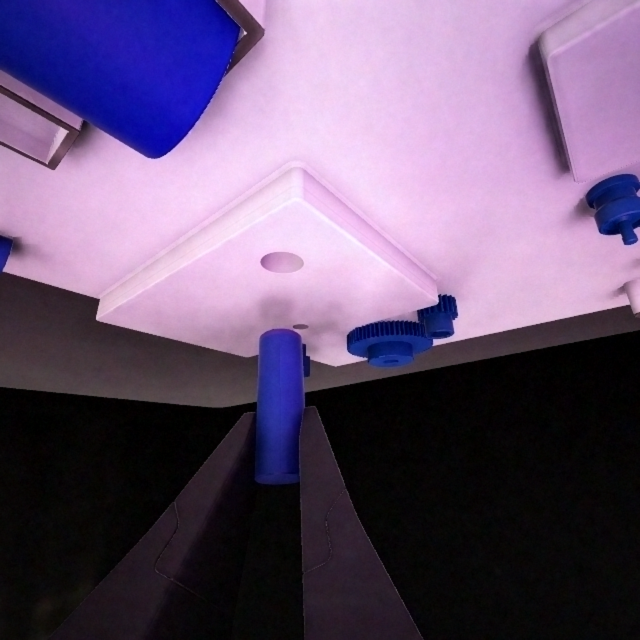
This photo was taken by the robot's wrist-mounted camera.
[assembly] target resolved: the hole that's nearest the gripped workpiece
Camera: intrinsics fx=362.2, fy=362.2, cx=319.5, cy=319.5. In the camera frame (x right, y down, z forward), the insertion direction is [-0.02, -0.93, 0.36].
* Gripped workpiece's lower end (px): (280,339)
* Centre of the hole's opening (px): (282,263)
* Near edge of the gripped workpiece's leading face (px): (280,327)
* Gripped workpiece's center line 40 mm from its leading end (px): (281,447)
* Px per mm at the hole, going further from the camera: 1.3
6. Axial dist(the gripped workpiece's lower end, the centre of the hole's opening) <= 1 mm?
No
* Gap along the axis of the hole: 29.5 mm
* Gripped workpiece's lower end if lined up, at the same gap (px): (280,334)
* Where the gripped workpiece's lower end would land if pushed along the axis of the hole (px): (282,269)
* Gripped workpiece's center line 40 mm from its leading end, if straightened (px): (278,452)
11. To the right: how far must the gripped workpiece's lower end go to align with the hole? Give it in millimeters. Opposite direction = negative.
-0.1
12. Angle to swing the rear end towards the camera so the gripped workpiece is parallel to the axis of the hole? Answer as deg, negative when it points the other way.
-13
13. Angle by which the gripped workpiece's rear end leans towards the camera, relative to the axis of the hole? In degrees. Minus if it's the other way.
13
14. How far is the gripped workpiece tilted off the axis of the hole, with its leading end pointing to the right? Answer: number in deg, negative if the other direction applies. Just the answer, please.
-1
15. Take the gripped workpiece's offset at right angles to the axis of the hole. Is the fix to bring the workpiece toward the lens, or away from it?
Toward the lens, 5.0 mm.
